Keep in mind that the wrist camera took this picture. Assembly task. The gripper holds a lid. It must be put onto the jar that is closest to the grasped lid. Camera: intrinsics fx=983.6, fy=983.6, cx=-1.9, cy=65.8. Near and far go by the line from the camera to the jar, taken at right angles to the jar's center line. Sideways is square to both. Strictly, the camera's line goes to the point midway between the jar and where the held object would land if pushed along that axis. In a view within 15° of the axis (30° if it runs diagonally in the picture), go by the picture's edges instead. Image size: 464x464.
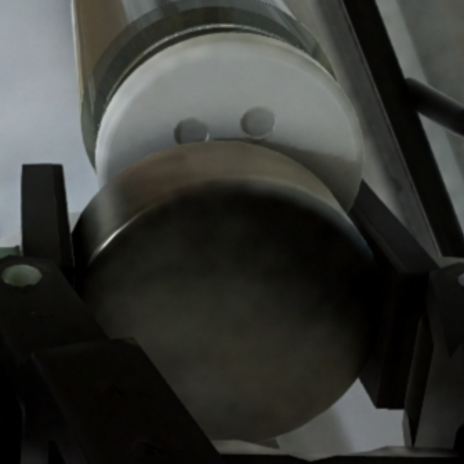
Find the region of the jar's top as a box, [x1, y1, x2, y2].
[97, 43, 365, 285]
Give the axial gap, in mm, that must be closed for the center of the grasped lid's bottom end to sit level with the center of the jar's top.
1.7 mm
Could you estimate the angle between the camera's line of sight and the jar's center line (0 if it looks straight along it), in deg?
27
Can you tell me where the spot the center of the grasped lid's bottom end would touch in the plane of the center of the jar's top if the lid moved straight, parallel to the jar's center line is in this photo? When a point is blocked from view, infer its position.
[204, 264]
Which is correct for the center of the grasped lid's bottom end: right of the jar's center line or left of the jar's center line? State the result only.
left
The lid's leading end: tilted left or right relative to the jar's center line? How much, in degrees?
3 deg left
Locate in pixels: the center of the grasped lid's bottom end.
[206, 270]
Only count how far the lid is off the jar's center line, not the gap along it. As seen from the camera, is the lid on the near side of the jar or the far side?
far
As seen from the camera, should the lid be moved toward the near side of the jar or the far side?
near
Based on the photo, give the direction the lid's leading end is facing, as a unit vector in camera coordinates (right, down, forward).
[0.00, -0.33, 0.94]
